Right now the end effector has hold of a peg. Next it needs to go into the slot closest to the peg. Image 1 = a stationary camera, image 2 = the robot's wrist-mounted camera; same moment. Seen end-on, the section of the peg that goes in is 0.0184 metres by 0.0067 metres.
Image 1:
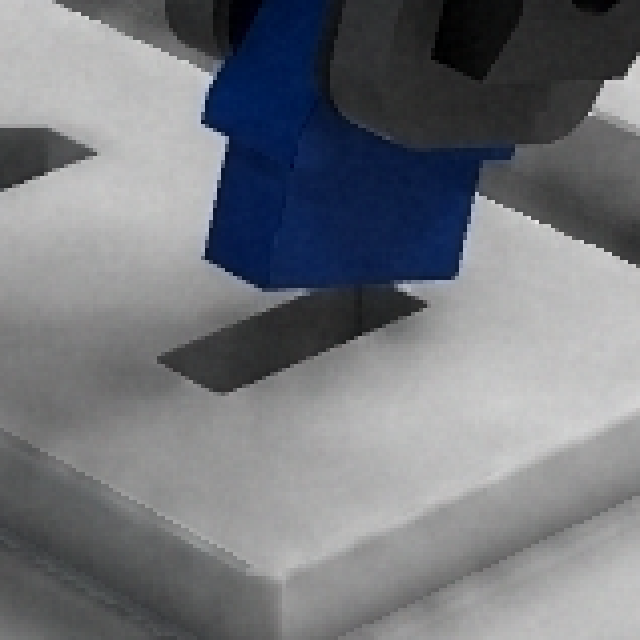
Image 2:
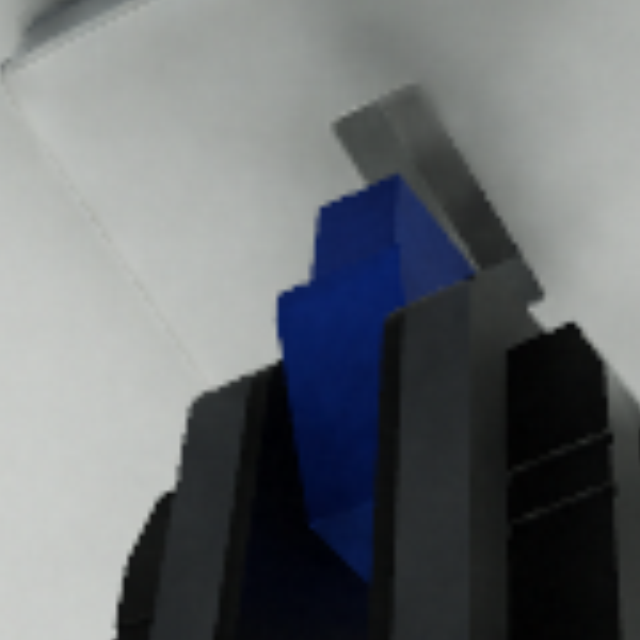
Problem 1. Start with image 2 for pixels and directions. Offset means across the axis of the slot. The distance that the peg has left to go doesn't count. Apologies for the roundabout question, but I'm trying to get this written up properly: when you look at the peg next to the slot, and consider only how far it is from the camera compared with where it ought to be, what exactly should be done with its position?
Move it closer to the camera
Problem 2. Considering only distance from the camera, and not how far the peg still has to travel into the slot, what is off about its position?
It is too far from the camera
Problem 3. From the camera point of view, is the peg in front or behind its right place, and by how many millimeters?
Behind, 2.8 mm
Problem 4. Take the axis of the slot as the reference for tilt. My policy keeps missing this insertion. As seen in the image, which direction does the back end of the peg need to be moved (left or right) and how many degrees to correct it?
Left, 12 degrees
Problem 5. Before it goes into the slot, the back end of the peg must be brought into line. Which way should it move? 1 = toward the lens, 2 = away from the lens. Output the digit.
1
